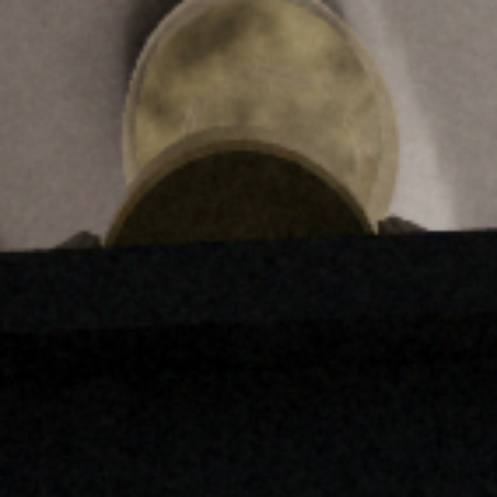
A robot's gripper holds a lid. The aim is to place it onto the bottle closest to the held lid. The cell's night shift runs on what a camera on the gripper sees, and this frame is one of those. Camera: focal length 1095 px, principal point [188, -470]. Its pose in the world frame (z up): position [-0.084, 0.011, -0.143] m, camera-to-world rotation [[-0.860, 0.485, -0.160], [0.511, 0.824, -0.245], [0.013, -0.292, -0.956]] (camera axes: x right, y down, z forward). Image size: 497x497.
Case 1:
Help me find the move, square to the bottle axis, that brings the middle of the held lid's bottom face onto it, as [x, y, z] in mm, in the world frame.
[-8.9, -2.5, 0.0]
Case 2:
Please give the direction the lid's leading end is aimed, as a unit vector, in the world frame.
[-0.01, 0.02, -1.00]
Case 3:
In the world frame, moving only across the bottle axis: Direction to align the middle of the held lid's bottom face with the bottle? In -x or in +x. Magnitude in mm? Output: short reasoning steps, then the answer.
Move right ≈ 7.8 mm, along [-0.96, 0.29, 0.00]
Move away from the camera ≈ -5.0 mm, along [0.29, 0.96, 0.00]
x: 7.8 × -0.96 + -5.0 × 0.29 = -8.9 mm
Final answer: -x, 8.9 mm
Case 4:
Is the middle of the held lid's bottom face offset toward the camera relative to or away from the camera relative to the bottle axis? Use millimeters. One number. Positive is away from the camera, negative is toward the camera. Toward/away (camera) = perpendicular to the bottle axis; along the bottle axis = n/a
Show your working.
Leading end at [240, 283], bottle at [274, 179]
Gap along the axis ≈ 21.3 mm
Pushed straight on, it lands at [232, 230]
Its miss has a component of 37.8 px away from the camera
Scale that way ≈ 7.57 px/mm
Offset = 37.8 / 7.57 = 5.0 mm
Final answer: 5.0
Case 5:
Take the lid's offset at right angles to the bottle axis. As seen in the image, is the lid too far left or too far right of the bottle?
Too far left
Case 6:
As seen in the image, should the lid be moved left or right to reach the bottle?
Right
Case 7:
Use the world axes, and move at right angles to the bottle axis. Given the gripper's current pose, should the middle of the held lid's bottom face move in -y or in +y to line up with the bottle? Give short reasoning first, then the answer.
Move right ≈ 7.8 mm, along [-0.96, 0.29, 0.00]
Move away from the camera ≈ -5.0 mm, along [0.29, 0.96, 0.00]
y: 7.8 × 0.29 + -5.0 × 0.96 = -2.5 mm
Final answer: -y
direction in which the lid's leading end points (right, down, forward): [0.01, 0.30, 0.95]
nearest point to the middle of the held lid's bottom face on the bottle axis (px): [288, 223]
